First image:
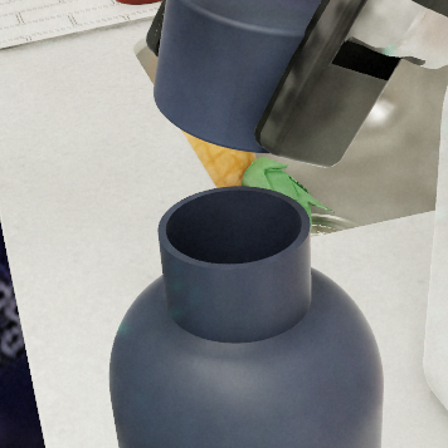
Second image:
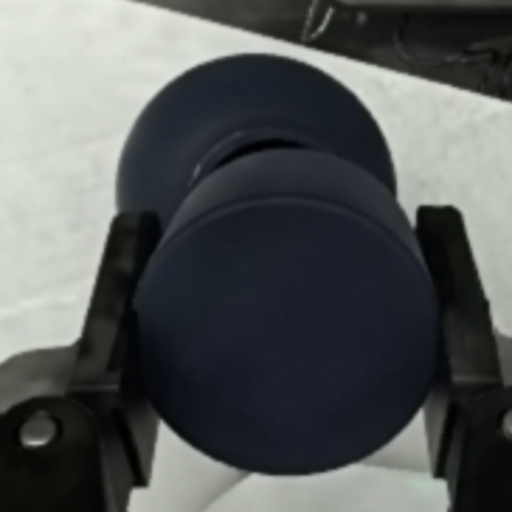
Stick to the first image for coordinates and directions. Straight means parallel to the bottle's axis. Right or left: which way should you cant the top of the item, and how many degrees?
Left, 13 degrees
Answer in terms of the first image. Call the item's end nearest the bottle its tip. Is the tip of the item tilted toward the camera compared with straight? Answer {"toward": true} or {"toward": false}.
{"toward": false}
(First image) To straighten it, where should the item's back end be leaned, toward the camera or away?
It should be leaned away from the camera.
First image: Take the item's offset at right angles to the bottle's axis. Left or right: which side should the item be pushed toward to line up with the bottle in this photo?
left
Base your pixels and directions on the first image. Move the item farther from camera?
No
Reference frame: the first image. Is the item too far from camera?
Yes
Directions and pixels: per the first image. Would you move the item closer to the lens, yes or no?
Yes
